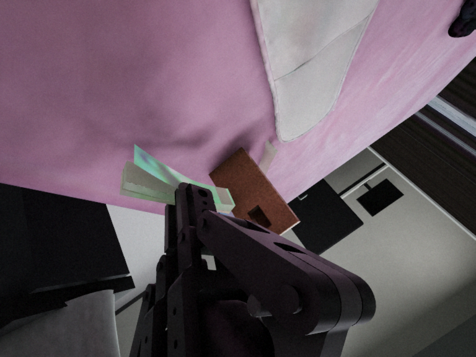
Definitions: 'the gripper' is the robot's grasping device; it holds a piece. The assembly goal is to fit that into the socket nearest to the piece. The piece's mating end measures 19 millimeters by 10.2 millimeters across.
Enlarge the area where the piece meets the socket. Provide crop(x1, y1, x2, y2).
crop(160, 150, 310, 300)
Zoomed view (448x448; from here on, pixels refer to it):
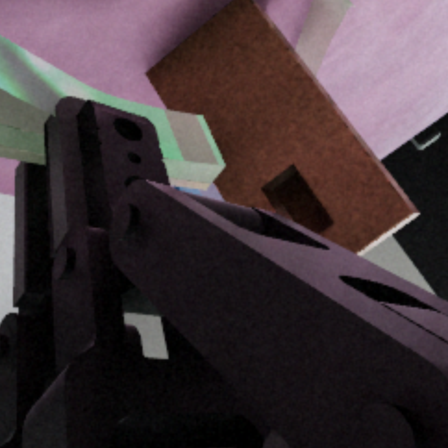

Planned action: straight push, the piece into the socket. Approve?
No. Swing the piece's back end 28 degrees to the near side, pivoting on its leading end. Turn it 3 degrees clockwise, as seen from its back end. Shift the piece 10.4 mm toward the bottom of the picture and 17.5 mm to the near side. Then slide it straight in.

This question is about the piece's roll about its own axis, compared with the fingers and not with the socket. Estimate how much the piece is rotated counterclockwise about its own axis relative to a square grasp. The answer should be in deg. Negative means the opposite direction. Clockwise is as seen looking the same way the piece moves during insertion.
1

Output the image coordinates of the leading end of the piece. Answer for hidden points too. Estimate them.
[204, 151]

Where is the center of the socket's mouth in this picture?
[296, 205]

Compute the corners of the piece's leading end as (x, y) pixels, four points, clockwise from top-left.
[202, 115], [226, 165], [205, 190], [184, 139]

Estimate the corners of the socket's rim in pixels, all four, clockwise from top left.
[260, 188], [293, 163], [334, 222], [299, 248]

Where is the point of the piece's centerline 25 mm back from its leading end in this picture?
[123, 132]

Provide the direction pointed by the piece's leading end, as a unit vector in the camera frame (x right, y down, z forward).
[0.75, 0.25, 0.61]

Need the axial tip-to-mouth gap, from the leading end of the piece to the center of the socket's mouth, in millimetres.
36.0

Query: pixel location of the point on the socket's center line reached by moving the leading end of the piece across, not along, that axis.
[258, 202]

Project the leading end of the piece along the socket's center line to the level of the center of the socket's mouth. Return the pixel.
[249, 163]

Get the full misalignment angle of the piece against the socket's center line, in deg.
28
